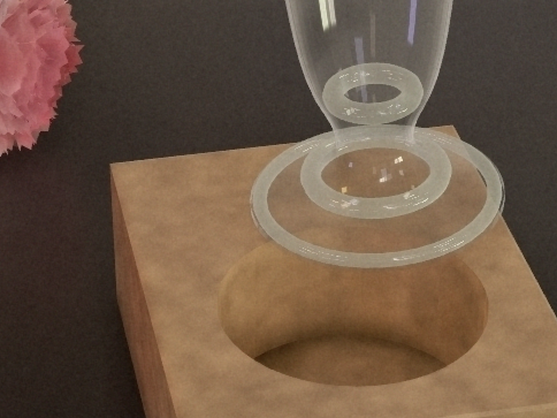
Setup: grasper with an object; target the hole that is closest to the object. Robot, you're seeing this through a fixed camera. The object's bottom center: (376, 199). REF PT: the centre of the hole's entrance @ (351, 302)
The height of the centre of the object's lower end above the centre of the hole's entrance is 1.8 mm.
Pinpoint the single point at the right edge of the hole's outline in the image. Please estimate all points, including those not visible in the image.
(489, 306)

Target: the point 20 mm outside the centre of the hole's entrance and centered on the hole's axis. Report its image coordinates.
(354, 217)

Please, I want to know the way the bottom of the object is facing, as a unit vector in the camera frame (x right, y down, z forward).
[0.10, 0.79, 0.60]

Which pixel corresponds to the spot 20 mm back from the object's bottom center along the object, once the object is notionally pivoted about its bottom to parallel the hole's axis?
(379, 117)

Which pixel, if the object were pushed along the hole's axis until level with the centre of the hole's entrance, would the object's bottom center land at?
(376, 206)

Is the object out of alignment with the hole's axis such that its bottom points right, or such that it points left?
Right

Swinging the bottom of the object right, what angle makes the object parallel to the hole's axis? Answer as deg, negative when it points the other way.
-3

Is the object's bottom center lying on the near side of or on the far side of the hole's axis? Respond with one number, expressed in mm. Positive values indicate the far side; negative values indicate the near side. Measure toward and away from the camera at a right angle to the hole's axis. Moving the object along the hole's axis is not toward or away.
35

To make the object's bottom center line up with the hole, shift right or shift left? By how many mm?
4 mm left
